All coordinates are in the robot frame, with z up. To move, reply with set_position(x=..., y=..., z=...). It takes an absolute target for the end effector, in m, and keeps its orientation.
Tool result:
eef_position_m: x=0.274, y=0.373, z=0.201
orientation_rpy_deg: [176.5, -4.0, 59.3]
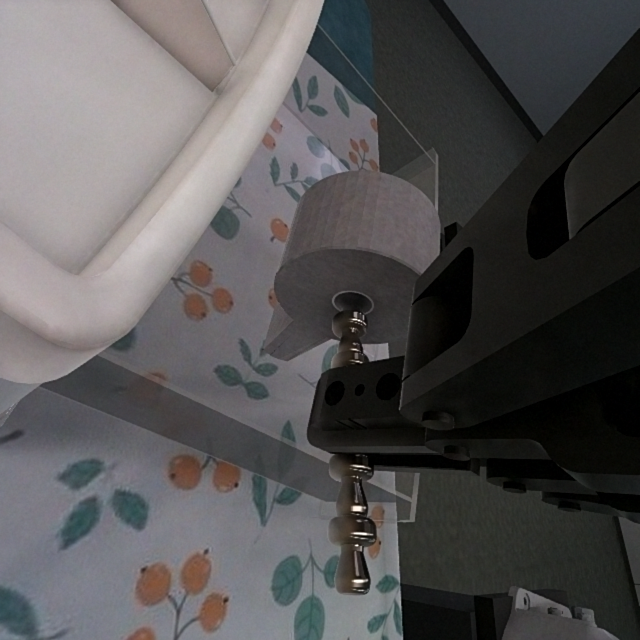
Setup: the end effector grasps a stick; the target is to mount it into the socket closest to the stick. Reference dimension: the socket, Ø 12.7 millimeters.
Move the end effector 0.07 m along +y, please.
set_position(x=0.274, y=0.443, z=0.201)
